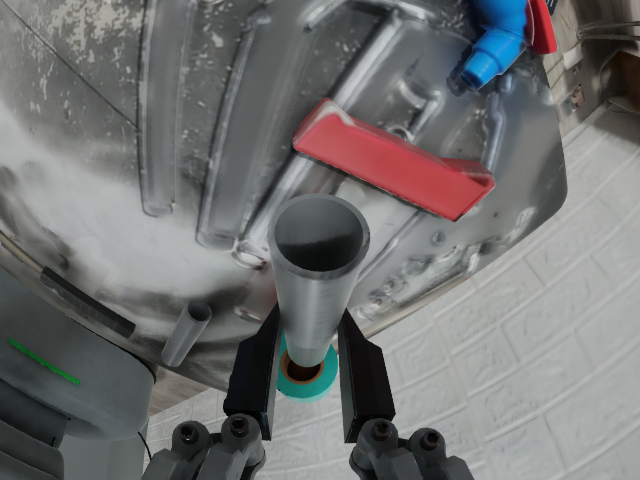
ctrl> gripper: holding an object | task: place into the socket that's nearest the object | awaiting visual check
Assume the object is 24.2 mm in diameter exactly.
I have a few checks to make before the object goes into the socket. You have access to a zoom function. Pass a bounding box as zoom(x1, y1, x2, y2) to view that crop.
zoom(250, 270, 400, 420)
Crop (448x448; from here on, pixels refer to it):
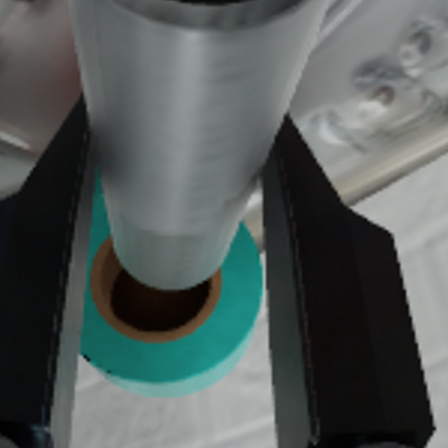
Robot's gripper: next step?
Swing the object's tail end 4° left and 4° toward the top of the picture, pivoting on its leading end. Shift the object 0.0044 m left and 0.0050 m toward the bottom of the picture. Then push it straight in.
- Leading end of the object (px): [171, 233]
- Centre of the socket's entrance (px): [155, 279]
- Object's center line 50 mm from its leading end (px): [178, 165]
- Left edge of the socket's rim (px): [99, 277]
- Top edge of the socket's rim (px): [156, 226]
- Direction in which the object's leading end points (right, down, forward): [-0.06, 0.55, 0.83]
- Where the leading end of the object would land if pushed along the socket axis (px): [175, 258]
